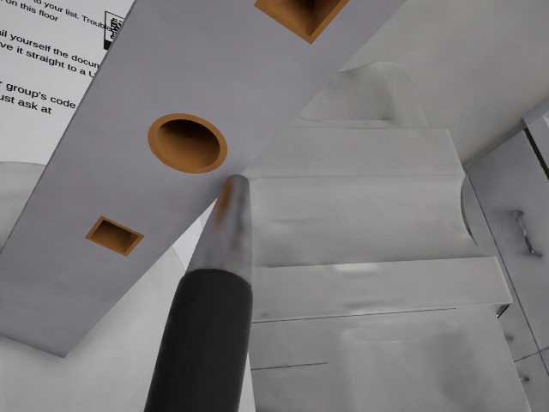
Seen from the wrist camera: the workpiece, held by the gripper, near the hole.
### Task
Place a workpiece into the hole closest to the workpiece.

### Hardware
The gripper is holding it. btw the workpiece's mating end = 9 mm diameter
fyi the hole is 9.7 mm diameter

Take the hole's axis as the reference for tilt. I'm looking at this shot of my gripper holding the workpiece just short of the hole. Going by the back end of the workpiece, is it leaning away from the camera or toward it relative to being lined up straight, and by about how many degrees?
Away from the camera, 4.5°

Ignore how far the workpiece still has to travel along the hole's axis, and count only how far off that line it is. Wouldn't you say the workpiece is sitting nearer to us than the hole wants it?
No

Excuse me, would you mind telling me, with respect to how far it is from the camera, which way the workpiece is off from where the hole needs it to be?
Too far from the camera

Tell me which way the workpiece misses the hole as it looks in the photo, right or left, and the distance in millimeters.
Right, 8.7 millimeters

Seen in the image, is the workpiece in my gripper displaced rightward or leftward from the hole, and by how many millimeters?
Rightward, 8.7 mm
